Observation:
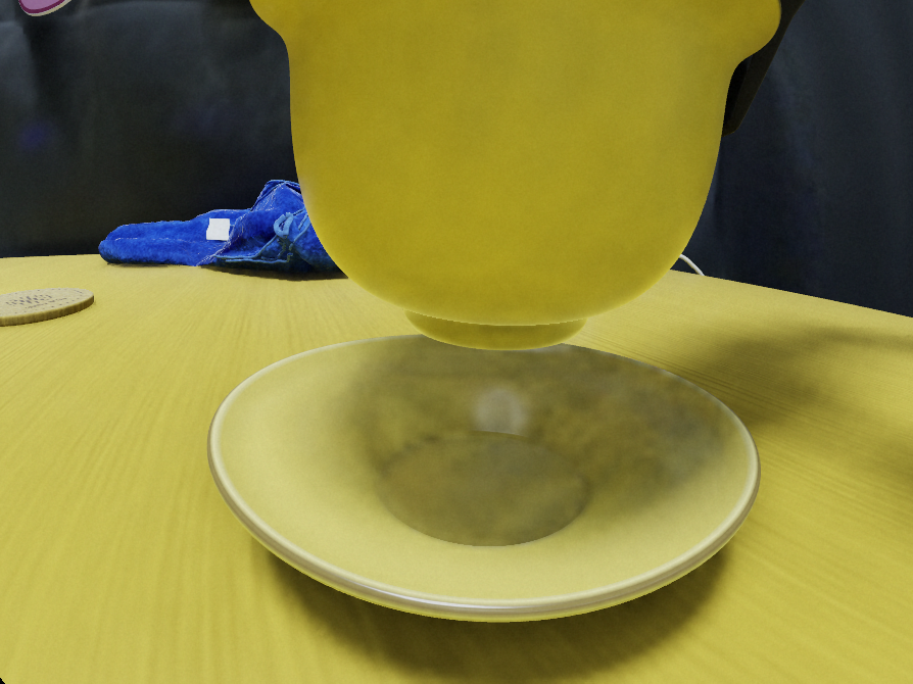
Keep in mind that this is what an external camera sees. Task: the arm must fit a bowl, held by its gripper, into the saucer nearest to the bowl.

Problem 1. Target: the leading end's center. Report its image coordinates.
x=494, y=317

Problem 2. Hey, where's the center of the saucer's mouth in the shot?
x=486, y=400

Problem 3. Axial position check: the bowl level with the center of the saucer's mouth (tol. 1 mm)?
no

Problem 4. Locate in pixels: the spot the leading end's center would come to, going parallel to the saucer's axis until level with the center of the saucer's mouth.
x=490, y=386

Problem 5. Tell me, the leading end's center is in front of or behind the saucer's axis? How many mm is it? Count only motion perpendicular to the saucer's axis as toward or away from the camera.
7 mm behind

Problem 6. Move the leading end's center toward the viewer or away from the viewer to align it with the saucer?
toward

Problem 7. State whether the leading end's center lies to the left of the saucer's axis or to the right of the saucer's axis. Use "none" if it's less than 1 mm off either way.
none

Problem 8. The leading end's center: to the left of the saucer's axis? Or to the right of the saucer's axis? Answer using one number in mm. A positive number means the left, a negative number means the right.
-1

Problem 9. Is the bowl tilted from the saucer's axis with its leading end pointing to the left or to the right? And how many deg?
0 degrees

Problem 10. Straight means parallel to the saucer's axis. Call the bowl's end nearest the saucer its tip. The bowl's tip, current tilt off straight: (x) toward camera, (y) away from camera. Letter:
y

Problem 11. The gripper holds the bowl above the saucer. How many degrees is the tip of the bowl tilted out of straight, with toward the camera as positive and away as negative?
-6°
